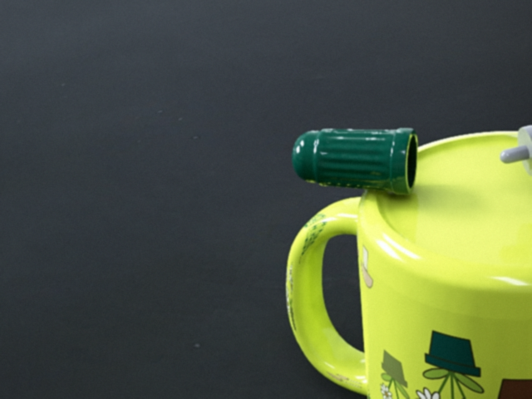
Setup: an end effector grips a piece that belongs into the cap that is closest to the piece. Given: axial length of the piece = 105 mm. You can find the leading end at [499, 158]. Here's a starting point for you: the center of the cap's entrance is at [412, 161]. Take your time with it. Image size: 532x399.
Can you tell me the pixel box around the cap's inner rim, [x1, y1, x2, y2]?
[406, 135, 416, 188]

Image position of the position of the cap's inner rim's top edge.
[413, 135]

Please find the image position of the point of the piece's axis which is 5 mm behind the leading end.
[517, 154]

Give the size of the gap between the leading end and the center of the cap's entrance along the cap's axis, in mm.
25

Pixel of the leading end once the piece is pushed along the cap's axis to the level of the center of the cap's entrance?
[409, 153]

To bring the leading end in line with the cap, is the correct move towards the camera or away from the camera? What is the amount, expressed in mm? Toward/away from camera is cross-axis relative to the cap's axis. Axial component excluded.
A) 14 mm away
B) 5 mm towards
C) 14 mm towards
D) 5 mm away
D

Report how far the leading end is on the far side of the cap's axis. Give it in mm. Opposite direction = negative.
-5

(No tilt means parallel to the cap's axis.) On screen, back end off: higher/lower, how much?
Higher, 16°

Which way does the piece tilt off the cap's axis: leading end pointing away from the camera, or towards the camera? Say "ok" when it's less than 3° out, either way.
Towards
